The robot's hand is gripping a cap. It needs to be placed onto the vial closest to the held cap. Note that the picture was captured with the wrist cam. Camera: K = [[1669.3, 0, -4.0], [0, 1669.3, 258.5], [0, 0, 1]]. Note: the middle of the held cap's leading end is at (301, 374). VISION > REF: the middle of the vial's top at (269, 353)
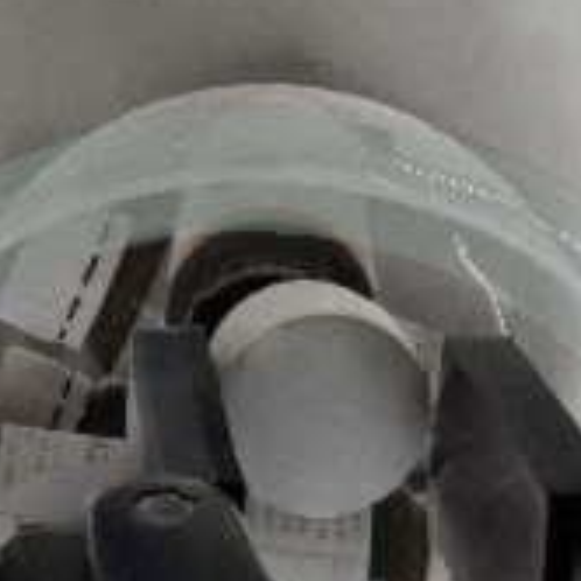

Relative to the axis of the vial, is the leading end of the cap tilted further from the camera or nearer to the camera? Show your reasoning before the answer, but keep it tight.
Leading end at (301, 374)
10 mm back along its center line: (317, 405)
If it were straight, that would be at (302, 416)
The difference has a component of 9.7 px nearer to the camera
At about 9.19 px/mm, that's 9.7 / 9.19 = 1.1 mm
Its back end leans asin(1.1 / 10) = 6° that way, so its leading end points further from the camera
Answer: Further

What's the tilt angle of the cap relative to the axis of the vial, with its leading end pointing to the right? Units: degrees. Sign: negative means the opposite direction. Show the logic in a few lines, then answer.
Leading end at (301, 374)
10 mm back along its center line: (317, 405)
If it were straight, that would be at (302, 416)
The difference has a component of 14.9 px to the right
At about 10.3 px/mm, that's 14.9 / 10.3 = 1.4 mm
Its back end leans asin(1.4 / 10) = 8° that way, so its leading end points to the left
Answer: -8

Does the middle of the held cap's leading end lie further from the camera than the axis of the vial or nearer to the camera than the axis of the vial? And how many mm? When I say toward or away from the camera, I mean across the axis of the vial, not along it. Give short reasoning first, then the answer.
Leading end at (301, 374), vial at (269, 353)
Gap along the axis ≈ 4.5 mm
Pushed straight on, it lands at (301, 357)
Its miss has a component of 3.8 px further from the camera
Scale that way ≈ 8.59 px/mm
Offset = 3.8 / 8.59 = 0.4 mm
Answer: 0.4 mm further

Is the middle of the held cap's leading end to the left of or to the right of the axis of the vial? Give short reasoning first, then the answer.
Leading end at (301, 374), vial at (269, 353)
Gap along the axis ≈ 4.5 mm
Pushed straight on, it lands at (301, 357)
Its miss has a component of 32.2 px to the right
Scale that way ≈ 9.48 px/mm
Offset = 32.2 / 9.48 = 3.4 mm
Answer: Right

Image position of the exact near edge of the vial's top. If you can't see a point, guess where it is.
(268, 273)

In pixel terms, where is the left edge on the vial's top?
(182, 352)

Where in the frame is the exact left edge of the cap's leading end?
(202, 377)

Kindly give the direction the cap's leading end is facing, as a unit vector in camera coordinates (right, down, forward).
[0.02, -0.24, 0.97]

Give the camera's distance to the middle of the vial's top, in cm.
18.2 cm

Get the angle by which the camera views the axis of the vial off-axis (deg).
23

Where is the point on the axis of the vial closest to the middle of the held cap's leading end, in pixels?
(268, 370)
